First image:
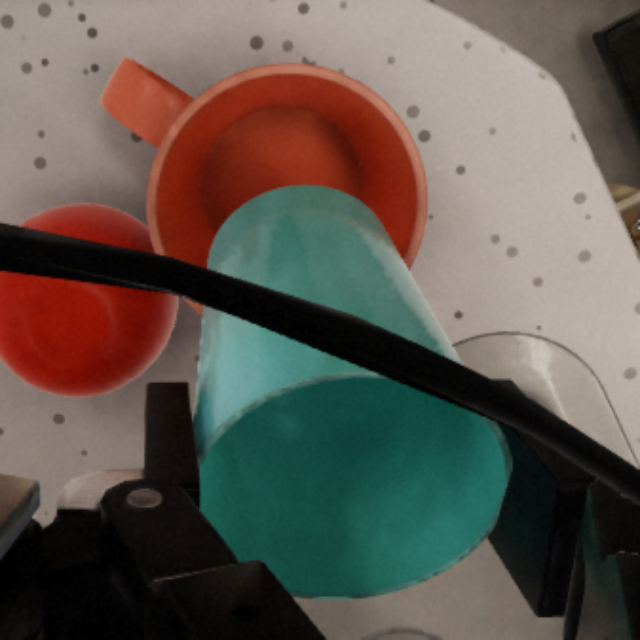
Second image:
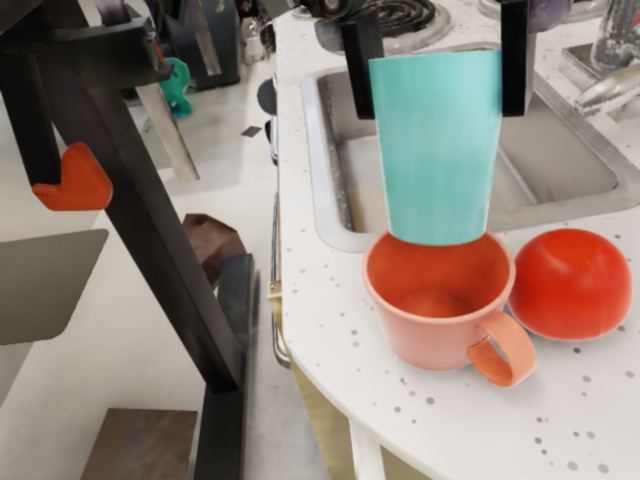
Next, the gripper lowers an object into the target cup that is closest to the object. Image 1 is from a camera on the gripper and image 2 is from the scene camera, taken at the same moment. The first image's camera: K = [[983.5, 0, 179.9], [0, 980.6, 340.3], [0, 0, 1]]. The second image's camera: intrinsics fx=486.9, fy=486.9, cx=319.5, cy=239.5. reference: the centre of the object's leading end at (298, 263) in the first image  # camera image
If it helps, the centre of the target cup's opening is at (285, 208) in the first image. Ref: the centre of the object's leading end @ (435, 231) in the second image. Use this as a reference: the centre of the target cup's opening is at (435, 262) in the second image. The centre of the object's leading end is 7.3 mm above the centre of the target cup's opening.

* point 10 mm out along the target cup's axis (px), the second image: (436, 244)
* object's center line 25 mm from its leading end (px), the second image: (436, 168)
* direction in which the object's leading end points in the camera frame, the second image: [0.06, 0.94, 0.32]
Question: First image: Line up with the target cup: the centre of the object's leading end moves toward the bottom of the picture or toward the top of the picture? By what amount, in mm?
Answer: up, 10.2 mm
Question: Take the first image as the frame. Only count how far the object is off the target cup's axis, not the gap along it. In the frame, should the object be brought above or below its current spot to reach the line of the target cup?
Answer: Above
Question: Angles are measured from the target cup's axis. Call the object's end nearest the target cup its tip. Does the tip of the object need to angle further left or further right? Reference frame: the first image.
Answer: Further right
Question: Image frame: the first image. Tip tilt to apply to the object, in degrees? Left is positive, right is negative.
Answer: -5°
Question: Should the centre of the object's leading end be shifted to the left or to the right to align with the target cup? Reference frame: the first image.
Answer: left
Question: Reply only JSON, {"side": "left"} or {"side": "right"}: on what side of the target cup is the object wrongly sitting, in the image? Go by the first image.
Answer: {"side": "right"}
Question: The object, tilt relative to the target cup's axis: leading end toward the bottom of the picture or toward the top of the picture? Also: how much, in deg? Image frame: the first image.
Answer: up, 22 degrees
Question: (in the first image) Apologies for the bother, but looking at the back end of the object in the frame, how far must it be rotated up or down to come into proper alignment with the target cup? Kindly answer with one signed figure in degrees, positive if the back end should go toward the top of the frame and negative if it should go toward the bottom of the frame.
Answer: +22°
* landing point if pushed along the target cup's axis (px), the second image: (435, 244)
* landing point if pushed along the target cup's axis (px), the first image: (297, 257)
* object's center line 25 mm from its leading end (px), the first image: (313, 337)
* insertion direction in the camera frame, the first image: [0.08, -0.26, 0.96]
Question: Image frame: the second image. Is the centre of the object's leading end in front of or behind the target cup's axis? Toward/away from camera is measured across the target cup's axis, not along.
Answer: behind
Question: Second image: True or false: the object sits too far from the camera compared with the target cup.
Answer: True
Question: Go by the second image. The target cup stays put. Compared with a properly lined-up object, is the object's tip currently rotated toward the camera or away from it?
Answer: The tip is rotated 23° toward the camera.
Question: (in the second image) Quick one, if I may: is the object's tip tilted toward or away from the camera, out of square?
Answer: Toward
